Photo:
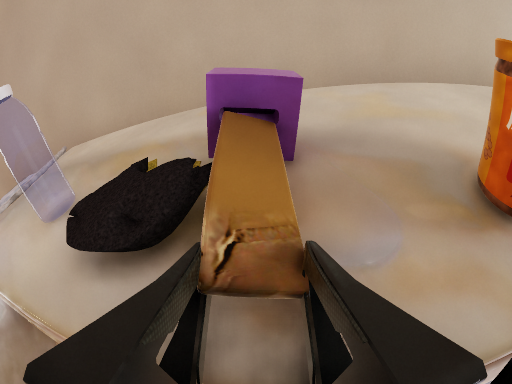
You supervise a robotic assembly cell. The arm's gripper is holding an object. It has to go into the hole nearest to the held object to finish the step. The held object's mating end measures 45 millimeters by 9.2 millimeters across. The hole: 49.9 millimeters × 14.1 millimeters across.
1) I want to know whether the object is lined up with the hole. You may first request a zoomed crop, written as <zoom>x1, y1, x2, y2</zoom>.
<zoom>140, 50, 350, 260</zoom>
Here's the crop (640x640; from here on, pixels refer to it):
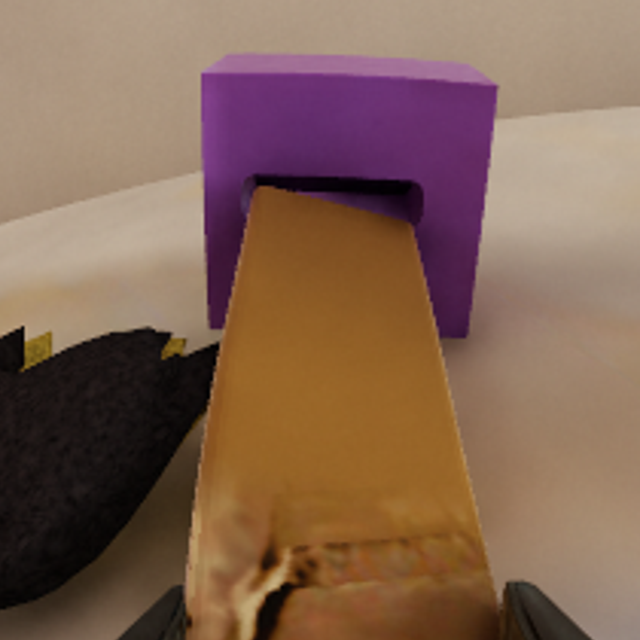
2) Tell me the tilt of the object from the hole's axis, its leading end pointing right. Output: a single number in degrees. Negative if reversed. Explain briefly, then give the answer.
Leading end at (332, 213)
50 mm back along its center line: (337, 311)
If it were straight, that would be at (329, 286)
The difference has a component of 8.1 px right
At about 4.7 px/mm, that's 8.1 / 4.7 = 1.7 mm
Its back end leans asin(1.7 / 50) = 2° that way, so its leading end points left
=> -2
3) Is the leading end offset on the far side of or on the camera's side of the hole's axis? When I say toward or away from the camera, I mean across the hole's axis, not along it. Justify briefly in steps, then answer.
Leading end at (332, 213), hole at (332, 201)
Gap along the axis ≈ 2.2 mm
Pushed straight in, it lands at (332, 211)
Its miss has a component of 10.0 px away from the camera
Scale that way ≈ 3.44 px/mm
Offset = 10.0 / 3.44 = 2.9 mm
=> far side
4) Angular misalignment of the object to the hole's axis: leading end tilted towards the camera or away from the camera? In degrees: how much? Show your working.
If it were straight, the object would be seen about 18° from end-on
It's seen about 25° from end-on
Its back end leans 25 - 18 = 7° away from the camera, so its leading end points towards the camera
=> towards, 7 degrees
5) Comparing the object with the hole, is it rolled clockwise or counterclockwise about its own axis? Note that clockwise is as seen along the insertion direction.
clockwise
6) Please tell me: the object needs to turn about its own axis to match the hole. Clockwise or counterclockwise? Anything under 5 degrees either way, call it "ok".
counterclockwise
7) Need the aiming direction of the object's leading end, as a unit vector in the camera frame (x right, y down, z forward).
[-0.04, -0.67, 0.74]
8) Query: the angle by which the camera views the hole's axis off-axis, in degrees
17 degrees
